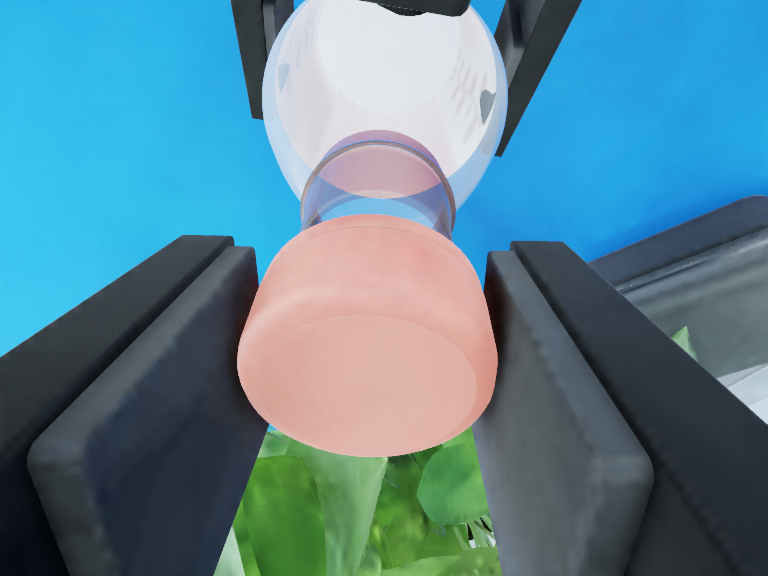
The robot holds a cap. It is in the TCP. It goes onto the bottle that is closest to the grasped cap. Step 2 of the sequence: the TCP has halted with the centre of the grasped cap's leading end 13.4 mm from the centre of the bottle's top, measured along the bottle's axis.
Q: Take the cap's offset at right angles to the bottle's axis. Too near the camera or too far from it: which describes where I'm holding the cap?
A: Too near the camera.
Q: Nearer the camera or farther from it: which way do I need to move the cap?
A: Farther from it.
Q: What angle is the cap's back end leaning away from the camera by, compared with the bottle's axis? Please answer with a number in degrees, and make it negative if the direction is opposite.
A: 1.3
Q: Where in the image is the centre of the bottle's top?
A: (375, 260)
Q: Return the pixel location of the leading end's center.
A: (372, 305)
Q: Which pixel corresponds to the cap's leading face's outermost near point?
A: (379, 211)
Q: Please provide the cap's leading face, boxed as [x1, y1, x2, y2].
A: [263, 211, 481, 376]
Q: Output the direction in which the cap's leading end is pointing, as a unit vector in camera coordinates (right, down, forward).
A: [0.02, -0.64, 0.77]
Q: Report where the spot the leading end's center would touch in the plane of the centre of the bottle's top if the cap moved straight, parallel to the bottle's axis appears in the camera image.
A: (376, 251)
